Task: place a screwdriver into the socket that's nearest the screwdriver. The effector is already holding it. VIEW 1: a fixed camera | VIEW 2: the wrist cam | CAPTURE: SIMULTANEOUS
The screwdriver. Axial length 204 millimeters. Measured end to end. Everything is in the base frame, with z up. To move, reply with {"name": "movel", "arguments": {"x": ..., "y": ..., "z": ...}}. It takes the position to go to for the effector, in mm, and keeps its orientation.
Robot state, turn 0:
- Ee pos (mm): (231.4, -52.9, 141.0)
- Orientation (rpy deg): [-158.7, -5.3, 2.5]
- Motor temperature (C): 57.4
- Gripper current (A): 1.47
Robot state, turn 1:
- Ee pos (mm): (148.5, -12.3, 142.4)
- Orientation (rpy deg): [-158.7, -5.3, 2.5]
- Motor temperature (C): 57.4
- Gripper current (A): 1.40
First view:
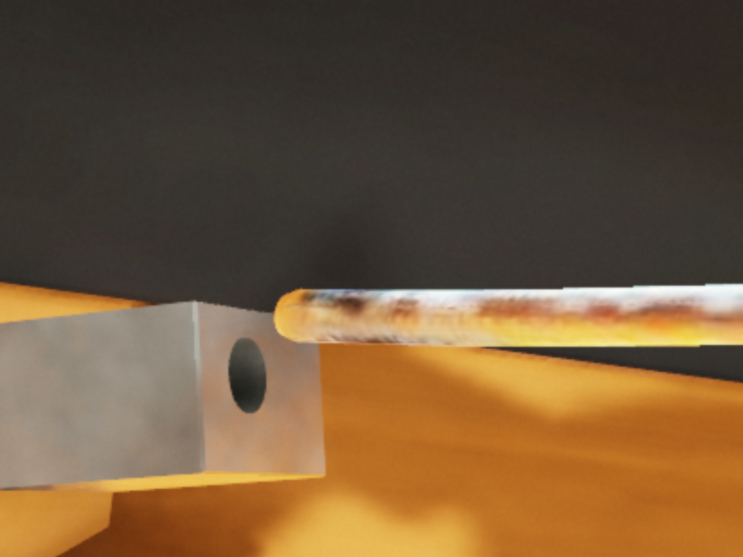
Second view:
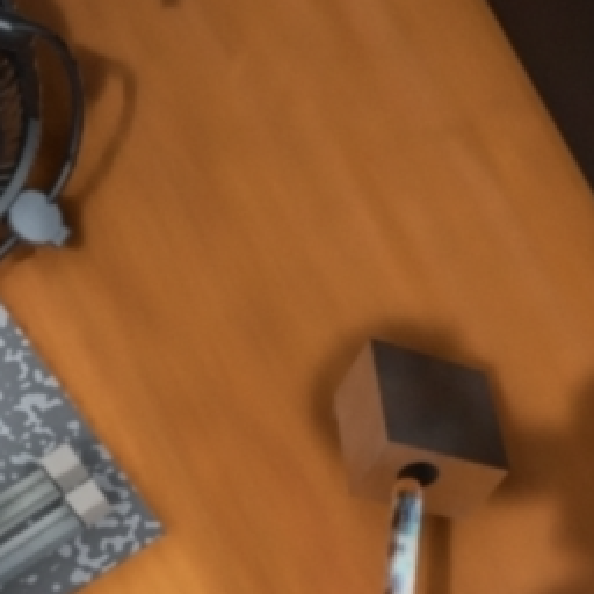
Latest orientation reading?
[-158.7, -5.3, 2.5]
